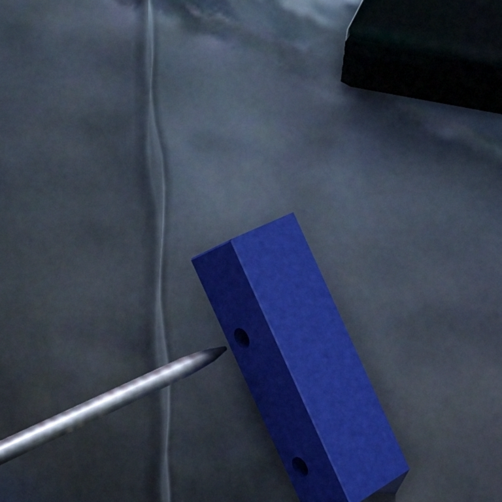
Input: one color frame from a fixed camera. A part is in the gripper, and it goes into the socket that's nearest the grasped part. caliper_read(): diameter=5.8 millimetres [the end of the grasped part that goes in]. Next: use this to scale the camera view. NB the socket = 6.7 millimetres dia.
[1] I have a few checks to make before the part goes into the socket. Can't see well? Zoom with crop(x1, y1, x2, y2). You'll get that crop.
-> crop(170, 300, 290, 420)
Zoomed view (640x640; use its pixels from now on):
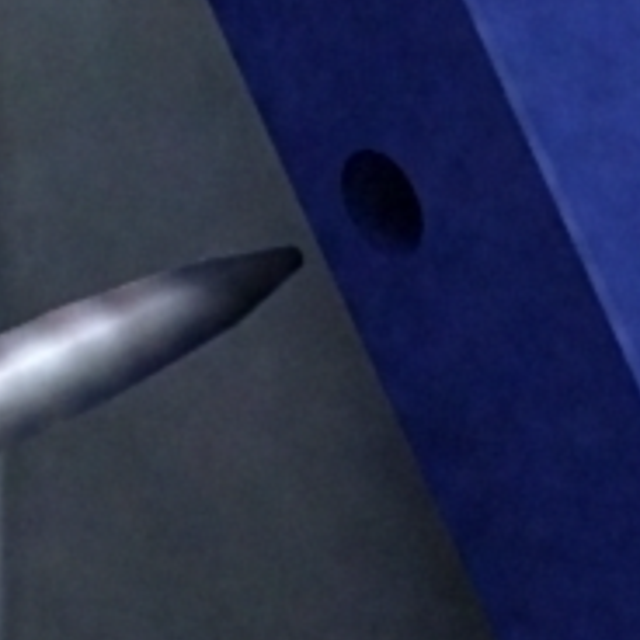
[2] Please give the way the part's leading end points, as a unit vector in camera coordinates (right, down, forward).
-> [0.72, -0.30, 0.63]
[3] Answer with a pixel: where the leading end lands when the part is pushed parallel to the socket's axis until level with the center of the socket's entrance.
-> [370, 218]
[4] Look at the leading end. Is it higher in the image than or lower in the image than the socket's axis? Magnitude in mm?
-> 0 mm
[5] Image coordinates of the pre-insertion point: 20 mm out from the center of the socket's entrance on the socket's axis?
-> [118, 336]
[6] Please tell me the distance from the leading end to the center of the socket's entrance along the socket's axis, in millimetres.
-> 6
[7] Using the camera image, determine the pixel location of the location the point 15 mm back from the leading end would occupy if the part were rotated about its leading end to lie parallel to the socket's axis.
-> [95, 356]
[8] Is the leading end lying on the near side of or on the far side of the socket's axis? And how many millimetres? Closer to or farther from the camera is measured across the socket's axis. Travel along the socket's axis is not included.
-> 2 mm to the far side
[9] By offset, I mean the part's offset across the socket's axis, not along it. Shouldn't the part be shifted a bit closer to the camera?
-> Yes
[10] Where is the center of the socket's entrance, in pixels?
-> [382, 204]
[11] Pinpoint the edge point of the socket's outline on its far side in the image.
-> [350, 220]
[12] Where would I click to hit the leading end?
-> [295, 256]
